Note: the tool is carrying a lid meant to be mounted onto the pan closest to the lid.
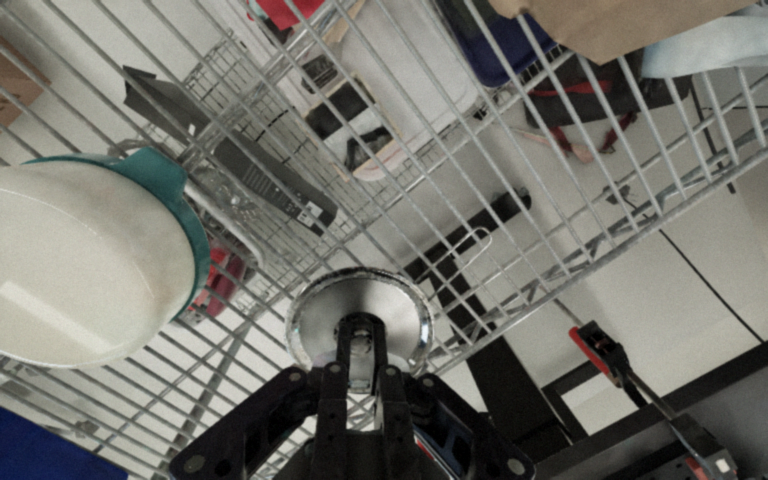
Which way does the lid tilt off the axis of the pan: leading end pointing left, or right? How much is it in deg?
0.1 degrees left
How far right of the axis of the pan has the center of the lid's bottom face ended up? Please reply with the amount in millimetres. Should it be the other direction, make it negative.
-3.6
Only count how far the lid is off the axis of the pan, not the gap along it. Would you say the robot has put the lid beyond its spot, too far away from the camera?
No
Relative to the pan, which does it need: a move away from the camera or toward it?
away
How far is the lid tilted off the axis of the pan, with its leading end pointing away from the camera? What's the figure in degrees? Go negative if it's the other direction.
0.7
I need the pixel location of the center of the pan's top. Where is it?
(365,345)
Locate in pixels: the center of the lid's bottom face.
(360,331)
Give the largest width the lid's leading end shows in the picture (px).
129
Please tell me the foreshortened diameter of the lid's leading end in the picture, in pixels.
107
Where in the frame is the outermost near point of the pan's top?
(366,286)
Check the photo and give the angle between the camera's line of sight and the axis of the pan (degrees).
39.8
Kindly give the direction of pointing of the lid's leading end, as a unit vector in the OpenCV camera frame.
[-0.06, -0.35, 0.94]
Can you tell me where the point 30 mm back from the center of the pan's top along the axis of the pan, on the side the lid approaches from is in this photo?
(365,376)
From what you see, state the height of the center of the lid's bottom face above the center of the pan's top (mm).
15.1
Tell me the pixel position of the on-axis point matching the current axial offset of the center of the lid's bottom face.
(365,360)
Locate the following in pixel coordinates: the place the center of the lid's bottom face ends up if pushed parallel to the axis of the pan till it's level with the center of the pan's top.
(360,317)
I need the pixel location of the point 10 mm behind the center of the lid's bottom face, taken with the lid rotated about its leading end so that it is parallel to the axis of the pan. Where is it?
(360,341)
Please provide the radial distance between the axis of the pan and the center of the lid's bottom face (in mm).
24.5
